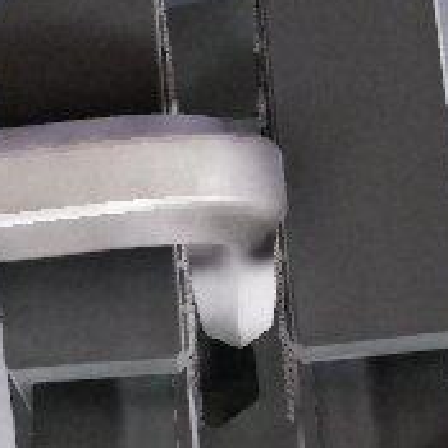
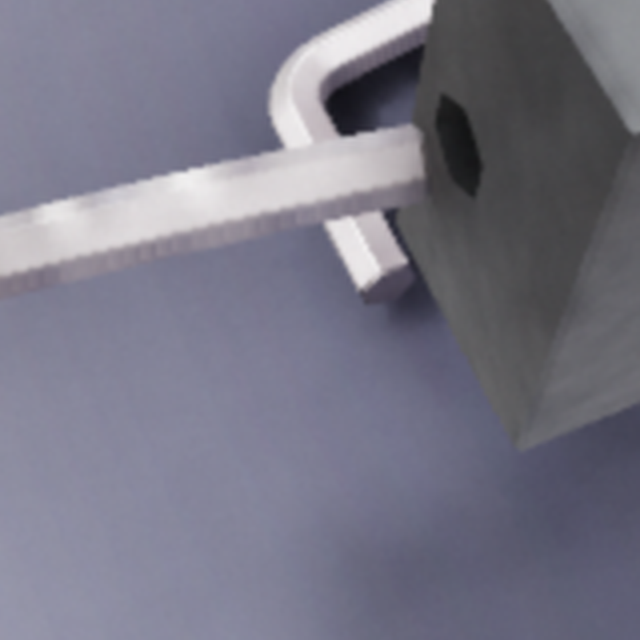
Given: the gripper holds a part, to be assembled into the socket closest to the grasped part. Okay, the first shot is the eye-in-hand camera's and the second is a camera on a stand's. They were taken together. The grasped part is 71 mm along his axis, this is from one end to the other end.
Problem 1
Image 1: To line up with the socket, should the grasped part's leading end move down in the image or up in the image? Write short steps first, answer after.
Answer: Leading end at (235, 309), socket at (211, 377)
Gap along the axis ≈ 0.8 mm
Pushed straight in, it lands at (238, 309)
Its miss has a component of 68.4 px up in the image
Scale that way ≈ 14.38 px/mm
Offset = 68.4 / 14.38 = 4.8 mm
Answer: down
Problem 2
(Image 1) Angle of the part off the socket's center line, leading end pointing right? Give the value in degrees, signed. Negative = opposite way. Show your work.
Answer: Leading end at (235, 309)
50 mm back along its center line: (230, 225)
If it were straight, that would be at (40, 361)
The difference has a component of 183.7 px right
At about 20.25 px/mm, that's 183.7 / 20.25 = 9.1 mm
Its rear end leans asin(9.1 / 50) = 10° that way, so its leading end points left
Answer: -10
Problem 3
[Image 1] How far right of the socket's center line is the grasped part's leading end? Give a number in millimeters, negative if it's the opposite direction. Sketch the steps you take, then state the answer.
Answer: Leading end at (235, 309), socket at (211, 377)
Gap along the axis ≈ 0.8 mm
Pushed straight in, it lands at (238, 309)
Its miss has a component of 26.9 px right
Scale that way ≈ 14.12 px/mm
Offset = 26.9 / 14.12 = 1.9 mm
Answer: 1.9
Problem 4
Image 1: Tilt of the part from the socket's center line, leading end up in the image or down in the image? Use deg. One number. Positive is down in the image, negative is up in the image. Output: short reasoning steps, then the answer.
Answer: Leading end at (235, 309)
50 mm back along its center line: (230, 225)
If it were straight, that would be at (40, 361)
The difference has a component of 136.4 px up in the image
At about 20.76 px/mm, that's 136.4 / 20.76 = 6.6 mm
Its rear end leans asin(6.6 / 50) = 8° that way, so its leading end points down in the image
Answer: 8
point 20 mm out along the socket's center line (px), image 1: (146, 402)
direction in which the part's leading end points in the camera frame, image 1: [0.01, 0.19, 0.98]
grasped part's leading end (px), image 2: (424, 161)
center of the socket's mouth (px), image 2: (458, 145)
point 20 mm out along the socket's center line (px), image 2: (162, 242)
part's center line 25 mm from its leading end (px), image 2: (65, 241)
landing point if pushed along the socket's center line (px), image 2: (434, 158)
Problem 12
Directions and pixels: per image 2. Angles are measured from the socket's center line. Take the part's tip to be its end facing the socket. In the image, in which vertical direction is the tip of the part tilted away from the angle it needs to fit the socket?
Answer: Down
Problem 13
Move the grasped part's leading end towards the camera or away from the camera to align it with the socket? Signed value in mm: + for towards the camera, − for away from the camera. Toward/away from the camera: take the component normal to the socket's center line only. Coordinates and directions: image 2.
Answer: 5.1
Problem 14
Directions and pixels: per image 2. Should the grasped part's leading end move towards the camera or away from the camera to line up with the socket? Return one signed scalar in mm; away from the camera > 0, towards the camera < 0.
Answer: -5.1
